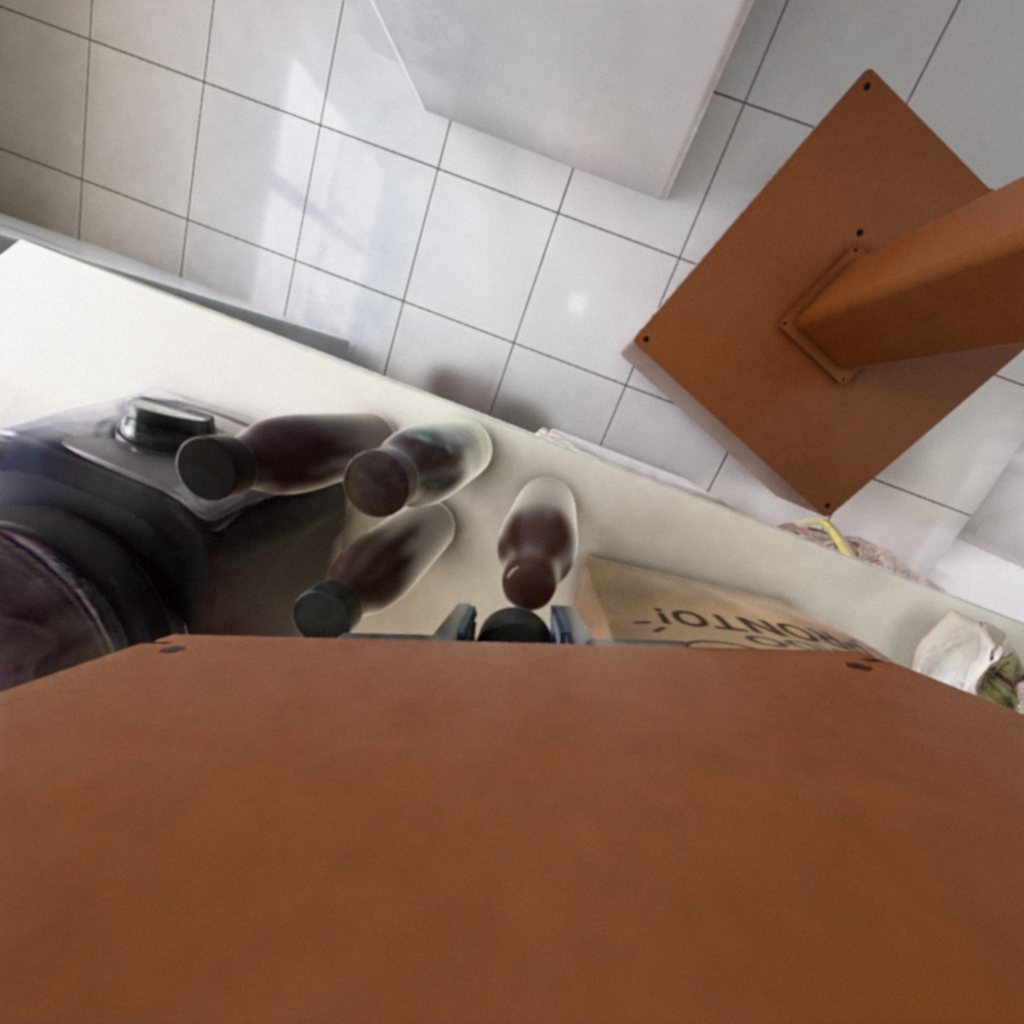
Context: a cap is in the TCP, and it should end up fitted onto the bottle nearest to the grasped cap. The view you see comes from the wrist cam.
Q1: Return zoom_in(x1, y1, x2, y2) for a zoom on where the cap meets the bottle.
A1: zoom_in(390, 490, 580, 680)
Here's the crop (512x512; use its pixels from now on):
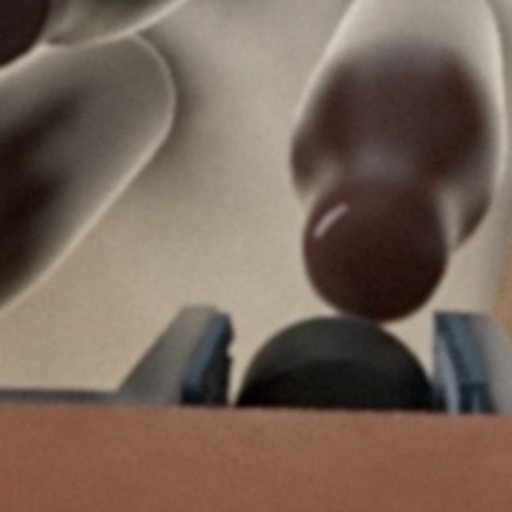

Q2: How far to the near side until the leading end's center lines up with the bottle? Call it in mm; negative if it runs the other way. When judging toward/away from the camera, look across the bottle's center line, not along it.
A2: 15

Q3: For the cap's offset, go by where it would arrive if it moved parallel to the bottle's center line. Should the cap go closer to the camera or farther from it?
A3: Closer

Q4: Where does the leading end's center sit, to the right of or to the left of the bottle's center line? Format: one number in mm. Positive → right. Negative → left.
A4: -1

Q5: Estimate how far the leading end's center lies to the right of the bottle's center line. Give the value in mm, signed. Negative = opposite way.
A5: -1

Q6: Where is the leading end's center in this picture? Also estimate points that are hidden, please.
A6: x=337, y=404

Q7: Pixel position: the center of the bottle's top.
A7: x=371, y=266

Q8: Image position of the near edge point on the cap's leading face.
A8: x=356, y=315

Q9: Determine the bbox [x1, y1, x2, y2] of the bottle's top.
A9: [311, 209, 432, 322]

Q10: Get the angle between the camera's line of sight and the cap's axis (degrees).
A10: 31

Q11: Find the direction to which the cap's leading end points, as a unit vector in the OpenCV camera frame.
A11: [0.11, -0.23, 0.97]

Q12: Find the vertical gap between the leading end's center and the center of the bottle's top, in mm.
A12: 21

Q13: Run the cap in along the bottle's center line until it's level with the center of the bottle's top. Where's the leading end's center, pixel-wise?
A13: x=351, y=339

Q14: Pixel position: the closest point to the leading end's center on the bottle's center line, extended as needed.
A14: x=359, y=324
